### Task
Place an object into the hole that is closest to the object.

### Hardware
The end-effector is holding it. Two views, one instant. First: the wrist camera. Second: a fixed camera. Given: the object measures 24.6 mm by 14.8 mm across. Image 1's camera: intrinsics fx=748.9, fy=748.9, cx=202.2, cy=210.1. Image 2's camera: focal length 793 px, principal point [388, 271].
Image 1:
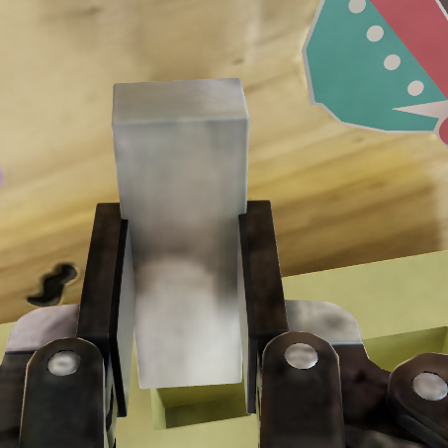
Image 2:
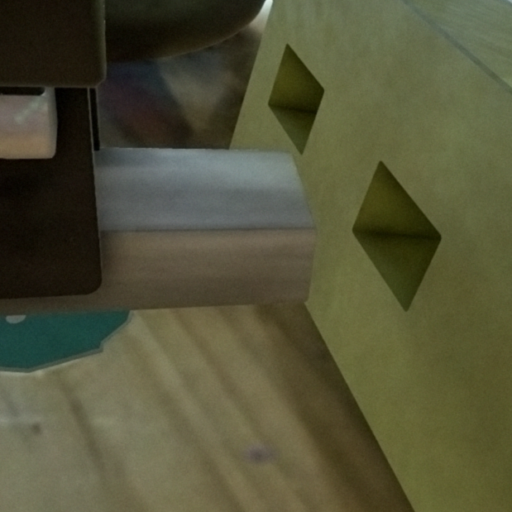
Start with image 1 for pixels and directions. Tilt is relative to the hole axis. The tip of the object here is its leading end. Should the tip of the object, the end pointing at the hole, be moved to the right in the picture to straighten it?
Yes
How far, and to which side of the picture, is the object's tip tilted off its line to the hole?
10.5° to the left
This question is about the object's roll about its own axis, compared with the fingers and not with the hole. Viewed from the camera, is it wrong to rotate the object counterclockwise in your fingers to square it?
Yes
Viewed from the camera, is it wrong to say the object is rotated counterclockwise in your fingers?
No
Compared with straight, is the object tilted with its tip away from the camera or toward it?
It's tilted with its tip toward the camera.
